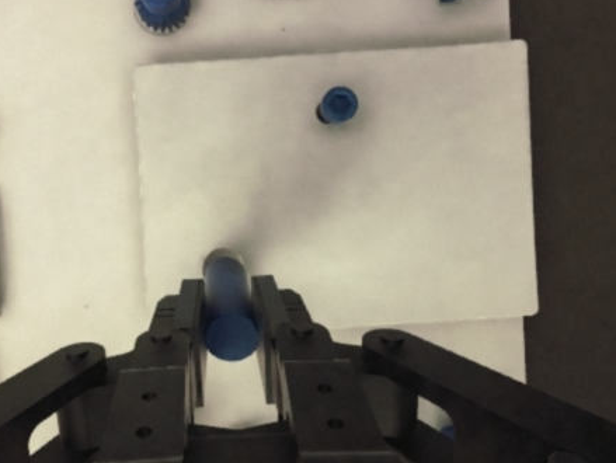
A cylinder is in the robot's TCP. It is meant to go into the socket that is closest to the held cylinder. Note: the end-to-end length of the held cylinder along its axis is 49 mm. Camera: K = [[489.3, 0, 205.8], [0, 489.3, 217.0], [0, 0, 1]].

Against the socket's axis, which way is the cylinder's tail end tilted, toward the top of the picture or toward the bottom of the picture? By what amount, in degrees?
down, 13°

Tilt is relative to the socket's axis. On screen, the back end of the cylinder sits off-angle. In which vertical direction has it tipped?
Down

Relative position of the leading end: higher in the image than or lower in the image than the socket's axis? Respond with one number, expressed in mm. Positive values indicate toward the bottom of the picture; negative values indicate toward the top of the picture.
1.9

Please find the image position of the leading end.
(225, 276)

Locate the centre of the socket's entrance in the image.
(223, 269)

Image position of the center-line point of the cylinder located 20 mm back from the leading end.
(228, 296)

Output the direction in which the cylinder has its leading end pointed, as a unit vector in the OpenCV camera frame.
[0.00, -0.24, 0.97]

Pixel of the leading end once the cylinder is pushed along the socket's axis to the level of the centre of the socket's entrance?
(225, 274)

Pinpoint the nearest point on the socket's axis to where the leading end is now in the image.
(223, 271)
